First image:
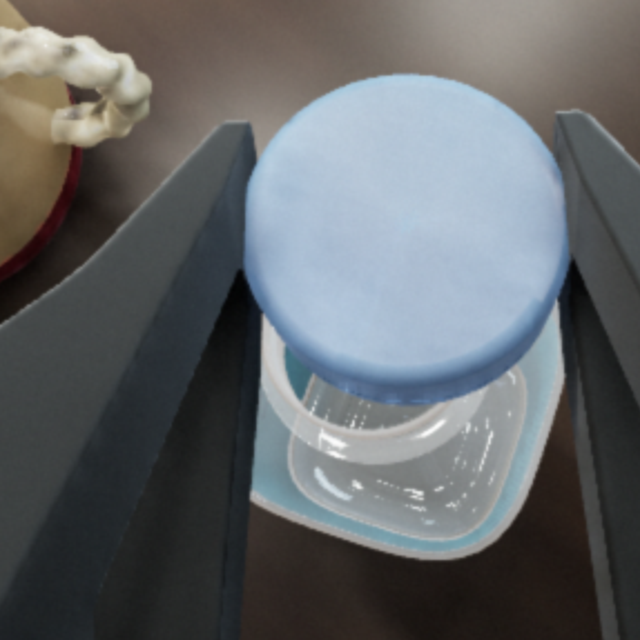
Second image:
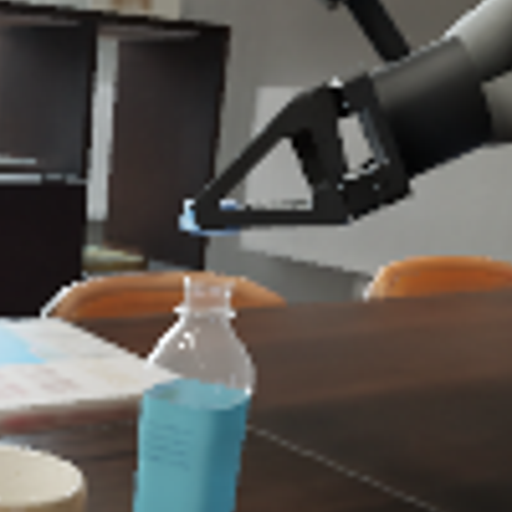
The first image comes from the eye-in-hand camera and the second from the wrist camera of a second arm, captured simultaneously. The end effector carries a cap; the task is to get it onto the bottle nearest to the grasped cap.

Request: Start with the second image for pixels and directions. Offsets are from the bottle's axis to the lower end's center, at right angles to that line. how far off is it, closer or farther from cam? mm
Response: farther, 6.4 mm

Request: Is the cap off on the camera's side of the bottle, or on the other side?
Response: the other side
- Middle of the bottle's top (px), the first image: (366, 330)
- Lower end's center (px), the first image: (409, 261)
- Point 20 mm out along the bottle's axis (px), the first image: (353, 299)
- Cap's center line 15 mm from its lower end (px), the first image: (405, 223)
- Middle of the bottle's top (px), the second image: (208, 282)
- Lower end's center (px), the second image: (210, 230)
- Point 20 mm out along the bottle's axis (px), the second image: (212, 245)
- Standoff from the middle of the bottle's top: 27.1 mm
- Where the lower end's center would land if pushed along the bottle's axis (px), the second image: (204, 280)
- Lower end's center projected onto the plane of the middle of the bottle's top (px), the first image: (417, 309)

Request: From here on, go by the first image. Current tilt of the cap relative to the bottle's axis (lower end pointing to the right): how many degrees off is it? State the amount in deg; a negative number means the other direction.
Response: -1
